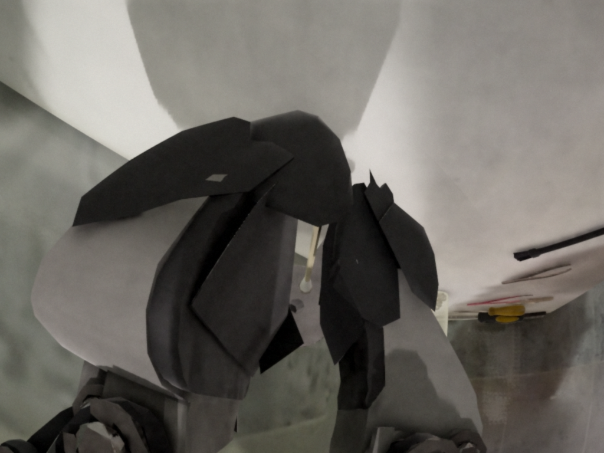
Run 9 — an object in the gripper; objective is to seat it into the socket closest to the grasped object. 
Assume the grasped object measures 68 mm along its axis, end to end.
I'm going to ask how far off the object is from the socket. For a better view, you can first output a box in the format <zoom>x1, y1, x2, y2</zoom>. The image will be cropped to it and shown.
<zoom>250, 240, 350, 340</zoom>
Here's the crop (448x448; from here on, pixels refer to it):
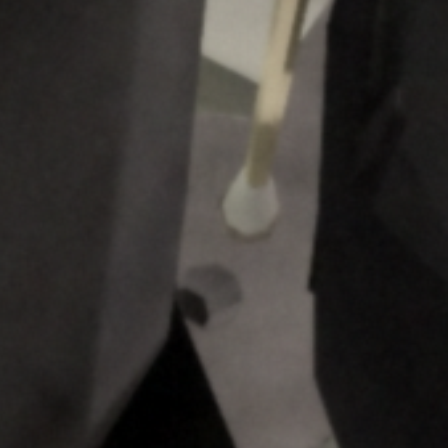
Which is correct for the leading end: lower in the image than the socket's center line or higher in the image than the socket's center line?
Higher
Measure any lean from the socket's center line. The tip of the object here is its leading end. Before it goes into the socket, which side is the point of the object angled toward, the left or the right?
It's angled toward the right.
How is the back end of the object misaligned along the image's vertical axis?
Tilted up
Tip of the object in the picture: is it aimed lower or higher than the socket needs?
lower
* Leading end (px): [246, 225]
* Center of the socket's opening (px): [209, 295]
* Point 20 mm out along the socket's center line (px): [238, 276]
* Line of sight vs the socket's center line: 8.7°
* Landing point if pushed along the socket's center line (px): [218, 250]
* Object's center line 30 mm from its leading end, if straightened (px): [314, 163]
